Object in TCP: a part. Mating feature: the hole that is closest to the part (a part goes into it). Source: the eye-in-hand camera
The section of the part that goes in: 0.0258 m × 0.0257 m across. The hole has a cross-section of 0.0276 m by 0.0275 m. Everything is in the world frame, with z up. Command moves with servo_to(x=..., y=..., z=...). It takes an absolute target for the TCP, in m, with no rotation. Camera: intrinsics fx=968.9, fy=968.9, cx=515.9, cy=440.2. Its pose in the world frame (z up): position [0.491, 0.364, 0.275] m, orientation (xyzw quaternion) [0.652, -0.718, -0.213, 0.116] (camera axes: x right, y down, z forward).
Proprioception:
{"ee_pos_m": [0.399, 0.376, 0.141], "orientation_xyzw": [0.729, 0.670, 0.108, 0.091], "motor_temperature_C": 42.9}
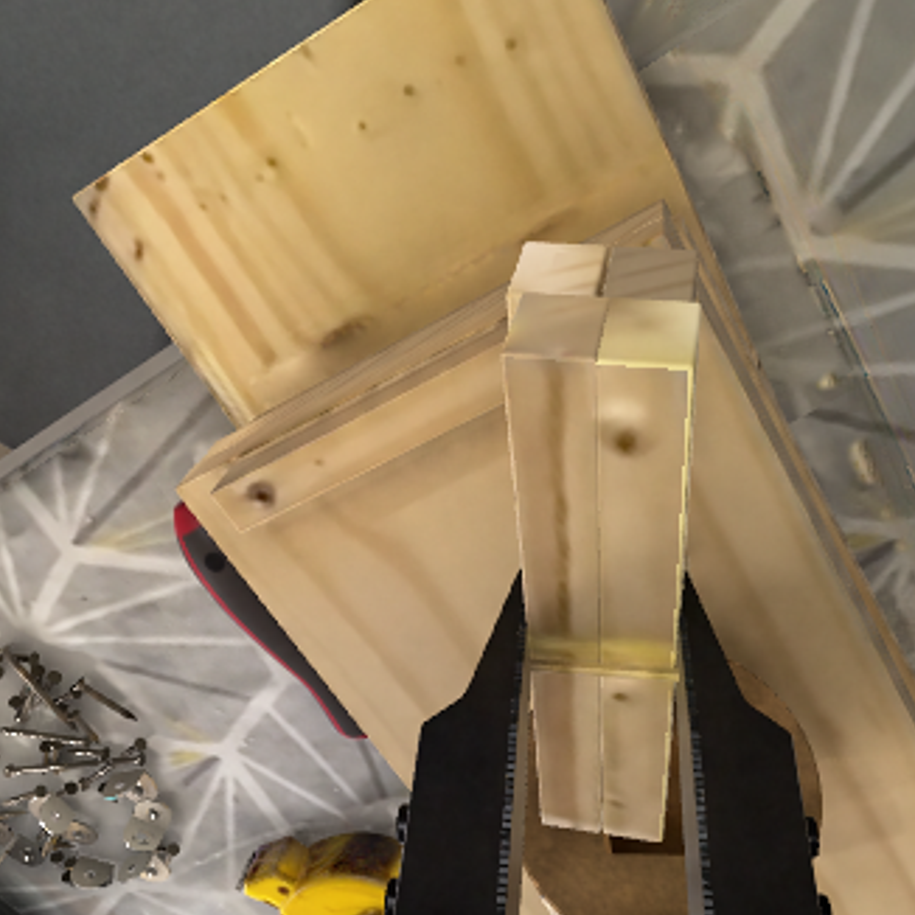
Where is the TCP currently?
[0.399, 0.376, 0.141]

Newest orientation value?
[0.729, 0.670, 0.108, 0.091]

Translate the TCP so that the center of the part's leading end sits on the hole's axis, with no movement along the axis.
servo_to(x=0.399, y=0.365, z=0.141)
